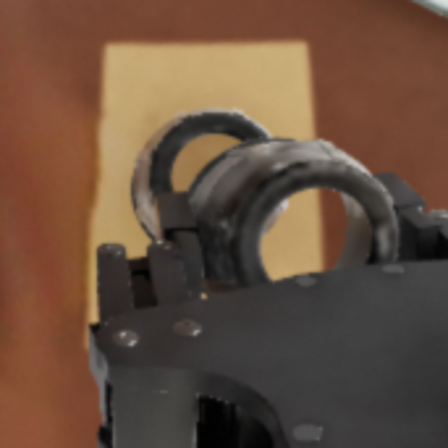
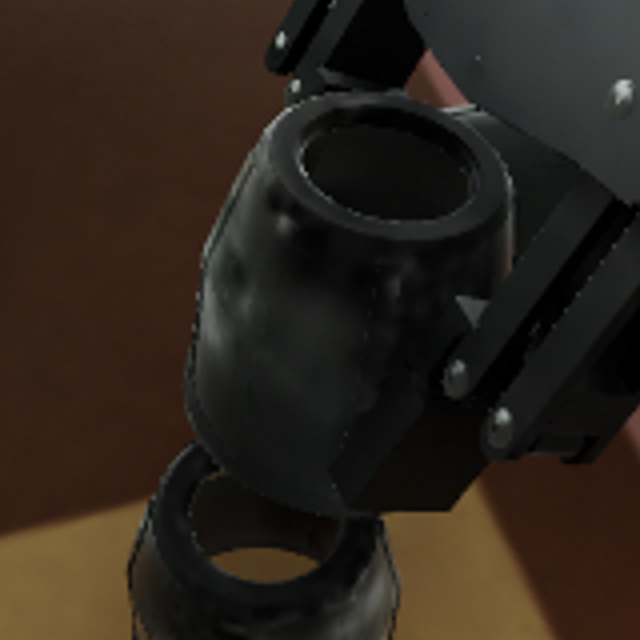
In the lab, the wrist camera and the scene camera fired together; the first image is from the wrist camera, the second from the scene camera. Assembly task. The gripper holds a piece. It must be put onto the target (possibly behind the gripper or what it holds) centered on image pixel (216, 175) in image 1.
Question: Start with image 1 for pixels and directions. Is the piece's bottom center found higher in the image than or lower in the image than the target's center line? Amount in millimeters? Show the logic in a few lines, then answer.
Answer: Bottom at (270, 228), target at (216, 175)
Gap along the axis ≈ 6.3 mm
Pushed straight on, it lands at (267, 228)
Its miss has a component of 56.1 px toward the bottom of the picture
Scale that way ≈ 3.75 px/mm
Offset = 56.1 / 3.75 = 15.0 mm
Answer: Lower, 15.0 mm

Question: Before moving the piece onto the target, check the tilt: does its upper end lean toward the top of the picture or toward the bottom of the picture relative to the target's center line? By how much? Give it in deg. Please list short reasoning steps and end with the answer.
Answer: Bottom at (270, 228)
30 mm back along its center line: (299, 237)
If it were straight, that would be at (288, 223)
The difference has a component of 15.3 px toward the bottom of the picture
At about 4.47 px/mm, that's 15.3 / 4.47 = 3.4 mm
Its upper end leans asin(3.4 / 30) = 7° that way, so its bottom points toward the top of the picture
Answer: Down, 7 degrees

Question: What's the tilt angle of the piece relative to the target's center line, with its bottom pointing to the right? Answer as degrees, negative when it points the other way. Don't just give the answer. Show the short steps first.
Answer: Bottom at (270, 228)
30 mm back along its center line: (299, 237)
If it were straight, that would be at (288, 223)
The difference has a component of 11.0 px to the right
At about 4.61 px/mm, that's 11.0 / 4.61 = 2.4 mm
Its upper end leans asin(2.4 / 30) = 5° that way, so its bottom points to the left
Answer: -5
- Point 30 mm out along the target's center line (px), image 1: (224, 163)
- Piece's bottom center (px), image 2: (333, 398)
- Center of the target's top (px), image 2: (265, 511)
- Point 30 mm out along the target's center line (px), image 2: (270, 391)
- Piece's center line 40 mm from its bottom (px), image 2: (380, 196)
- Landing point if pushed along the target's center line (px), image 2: (331, 421)

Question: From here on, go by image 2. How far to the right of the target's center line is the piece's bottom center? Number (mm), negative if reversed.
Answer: 9.1
